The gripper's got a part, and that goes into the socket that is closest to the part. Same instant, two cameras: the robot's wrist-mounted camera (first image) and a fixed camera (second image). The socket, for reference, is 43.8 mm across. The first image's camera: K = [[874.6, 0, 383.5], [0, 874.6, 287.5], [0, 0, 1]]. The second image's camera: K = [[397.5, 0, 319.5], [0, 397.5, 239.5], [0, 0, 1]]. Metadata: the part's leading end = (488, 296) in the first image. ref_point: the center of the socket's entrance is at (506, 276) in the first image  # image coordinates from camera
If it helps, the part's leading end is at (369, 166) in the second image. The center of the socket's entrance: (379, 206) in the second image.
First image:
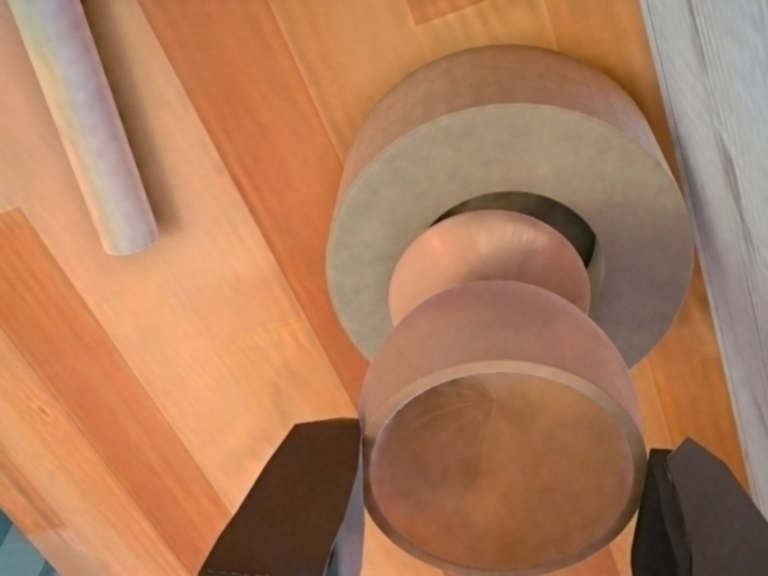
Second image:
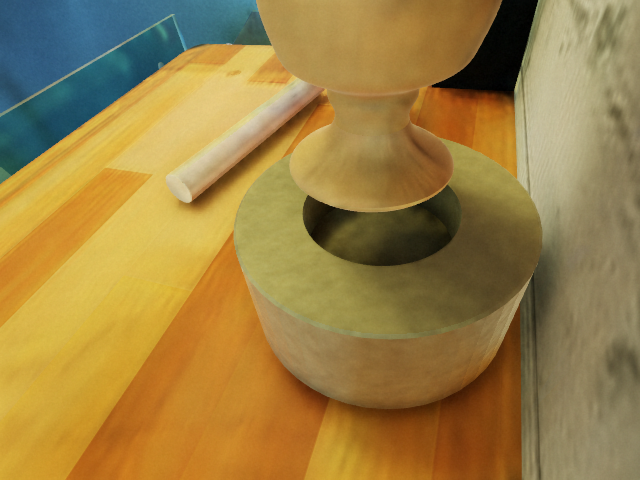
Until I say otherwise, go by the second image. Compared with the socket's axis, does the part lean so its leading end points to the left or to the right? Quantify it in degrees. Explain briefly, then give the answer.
Leading end at (369, 166)
30 mm back along its center line: (374, 48)
If it were straight, that would be at (369, 51)
The difference has a component of 4.3 px to the right
At about 4.63 px/mm, that's 4.3 / 4.63 = 0.9 mm
Its tail end leans asin(0.9 / 30) = 2° that way, so its leading end points to the left
Answer: 2° left
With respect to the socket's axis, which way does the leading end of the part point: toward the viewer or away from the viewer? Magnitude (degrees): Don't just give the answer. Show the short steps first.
If it were straight, the part would be seen about 55° from end-on
It's seen about 58° from end-on
Its tail end leans 58 - 55 = 3° away from the viewer, so its leading end points toward the viewer
Answer: 3° toward
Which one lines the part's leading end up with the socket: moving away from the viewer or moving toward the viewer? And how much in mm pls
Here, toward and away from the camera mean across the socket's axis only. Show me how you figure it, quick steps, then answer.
The second image: leading end at (369, 166), socket at (379, 206)
The first image: leading end at (488, 296), socket at (506, 276)
Let g be the gap along the axis, d the offset away from the second image's camera, and s the offset to the right in the second image
s ≈ -2.9 mm
In the second image it looks 10.8 mm out along the axis: 0.76 g + 0.65 d + 0.01 s = 10.8
In the first image it looks 3.8 mm out along the axis: 0.55 g - 0.76 d - 0.35 s = 3.8
Solving: g = 10.7 mm, d = 4.1 mm
Answer: 4.1 mm toward
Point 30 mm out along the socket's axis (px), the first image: (514, 358)
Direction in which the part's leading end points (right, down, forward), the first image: [0.07, -0.50, 0.86]
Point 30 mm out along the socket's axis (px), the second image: (382, 106)
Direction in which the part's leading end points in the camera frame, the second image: [0.05, 0.74, 0.67]
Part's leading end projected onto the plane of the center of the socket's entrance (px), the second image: (369, 197)
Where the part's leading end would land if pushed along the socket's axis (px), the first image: (486, 269)
